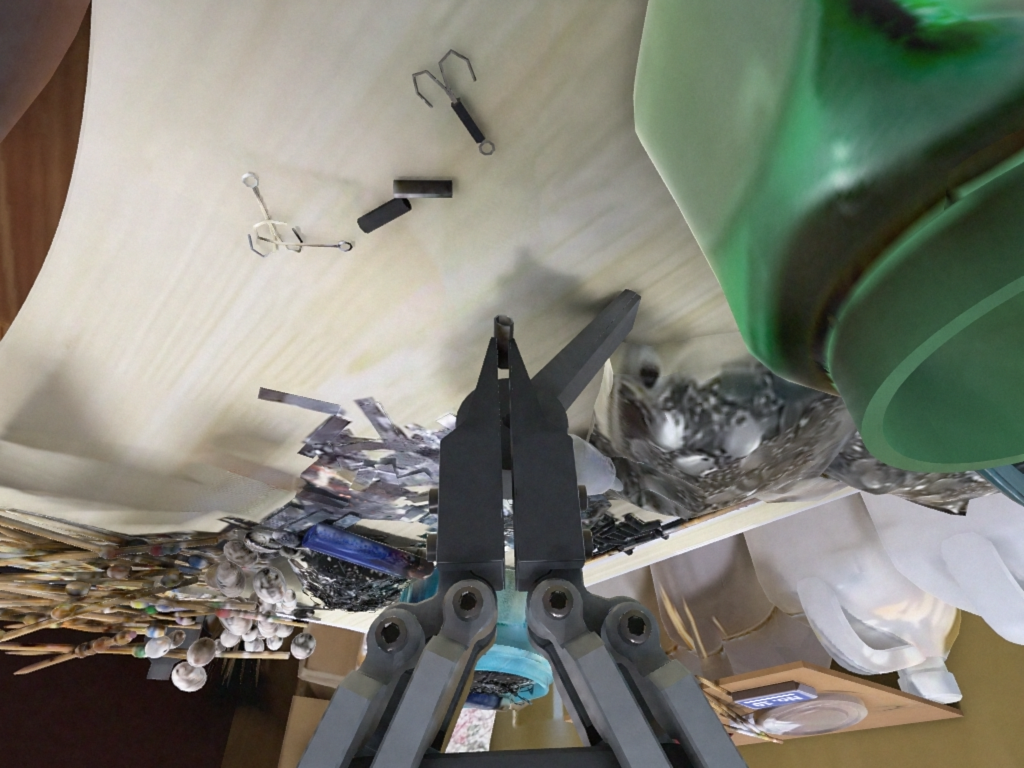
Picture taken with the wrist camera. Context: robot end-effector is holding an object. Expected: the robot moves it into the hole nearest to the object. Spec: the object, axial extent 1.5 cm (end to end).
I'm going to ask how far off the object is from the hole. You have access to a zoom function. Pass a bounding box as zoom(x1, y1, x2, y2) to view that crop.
zoom(400, 290, 580, 470)
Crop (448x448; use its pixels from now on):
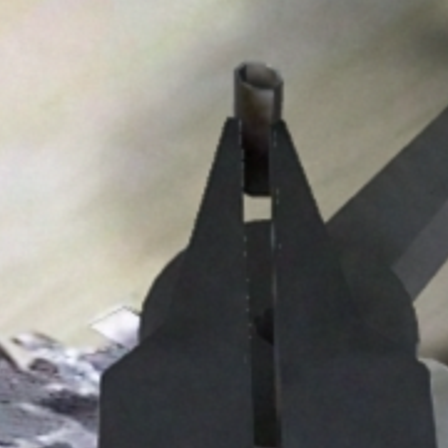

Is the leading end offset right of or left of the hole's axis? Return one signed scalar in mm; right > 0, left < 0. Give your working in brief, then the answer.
Leading end at [255, 183], hole at [279, 326]
Gap along the axis ≈ 18.7 mm
Pushed straight in, it lands at [253, 286]
Its miss has a component of 26.9 px left
Scale that way ≈ 8.65 px/mm
Offset = 26.9 / 8.65 = 3.1 mm
Answer: -3.1

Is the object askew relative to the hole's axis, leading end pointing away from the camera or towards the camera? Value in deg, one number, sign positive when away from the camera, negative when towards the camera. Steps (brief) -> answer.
Leading end at [255, 183]
10 mm back along its center line: [257, 112]
If it were straight, that would be at [257, 119]
The difference has a component of 7.0 px away from the camera
At about 7.3 px/mm, that's 7.0 / 7.3 = 1.0 mm
Its rear end leans asin(1.0 / 10) = 6° that way, so its leading end points towards the camera
Answer: -6

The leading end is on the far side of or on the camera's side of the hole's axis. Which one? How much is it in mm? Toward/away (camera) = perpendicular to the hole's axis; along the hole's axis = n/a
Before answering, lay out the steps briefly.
Leading end at [255, 183], hole at [279, 326]
Gap along the axis ≈ 18.7 mm
Pushed straight in, it lands at [253, 286]
Its miss has a component of 39.6 px away from the camera
Scale that way ≈ 7.09 px/mm
Offset = 39.6 / 7.09 = 5.6 mm
Answer: far side, 5.6 mm

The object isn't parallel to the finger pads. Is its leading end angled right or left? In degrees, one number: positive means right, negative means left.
-1

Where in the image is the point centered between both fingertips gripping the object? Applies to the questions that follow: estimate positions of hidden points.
[254, 109]

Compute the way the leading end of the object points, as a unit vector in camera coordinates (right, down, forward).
[-0.03, 0.69, 0.72]

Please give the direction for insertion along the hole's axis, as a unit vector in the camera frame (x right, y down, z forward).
[-0.03, 0.62, 0.79]
